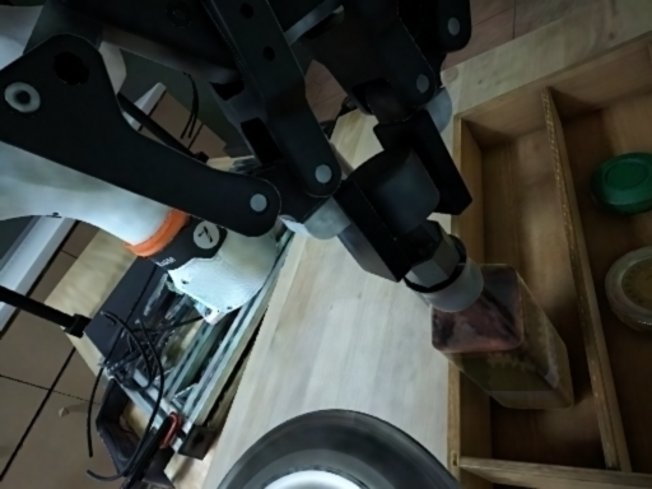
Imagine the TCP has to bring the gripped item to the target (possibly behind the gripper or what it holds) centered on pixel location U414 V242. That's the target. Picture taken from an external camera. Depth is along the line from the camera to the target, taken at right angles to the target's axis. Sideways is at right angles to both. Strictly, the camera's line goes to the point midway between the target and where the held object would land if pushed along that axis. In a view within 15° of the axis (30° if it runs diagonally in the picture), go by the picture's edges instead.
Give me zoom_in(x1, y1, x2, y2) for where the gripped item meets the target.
zoom_in(320, 150, 490, 320)
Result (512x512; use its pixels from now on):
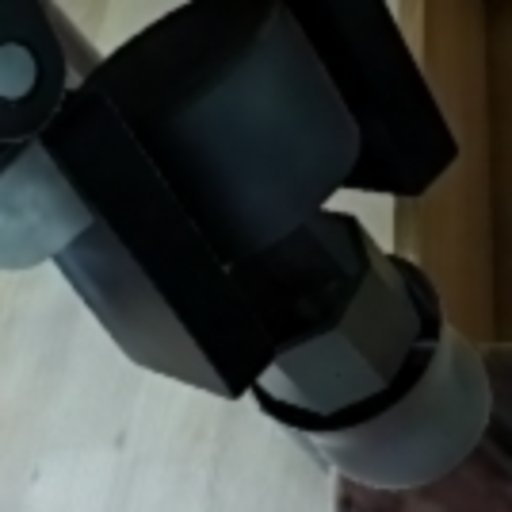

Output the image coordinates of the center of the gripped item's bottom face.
(248,190)

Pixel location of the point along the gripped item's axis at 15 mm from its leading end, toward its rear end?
(177,84)

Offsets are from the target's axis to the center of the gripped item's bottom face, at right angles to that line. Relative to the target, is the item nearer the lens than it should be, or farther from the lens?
Nearer

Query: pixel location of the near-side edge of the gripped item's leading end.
(291,231)

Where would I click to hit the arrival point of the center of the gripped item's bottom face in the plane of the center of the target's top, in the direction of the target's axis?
(316,270)

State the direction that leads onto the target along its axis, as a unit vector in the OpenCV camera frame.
[0.61, 0.53, 0.59]

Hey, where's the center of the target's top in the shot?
(285,278)

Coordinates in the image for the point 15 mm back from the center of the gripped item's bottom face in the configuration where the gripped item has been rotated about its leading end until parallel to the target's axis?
(177,106)

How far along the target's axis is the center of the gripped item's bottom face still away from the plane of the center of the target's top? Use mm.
16.4 mm

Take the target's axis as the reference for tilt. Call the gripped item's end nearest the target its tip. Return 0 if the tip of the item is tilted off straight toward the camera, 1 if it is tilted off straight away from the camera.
0

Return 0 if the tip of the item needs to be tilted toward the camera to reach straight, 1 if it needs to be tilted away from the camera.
1
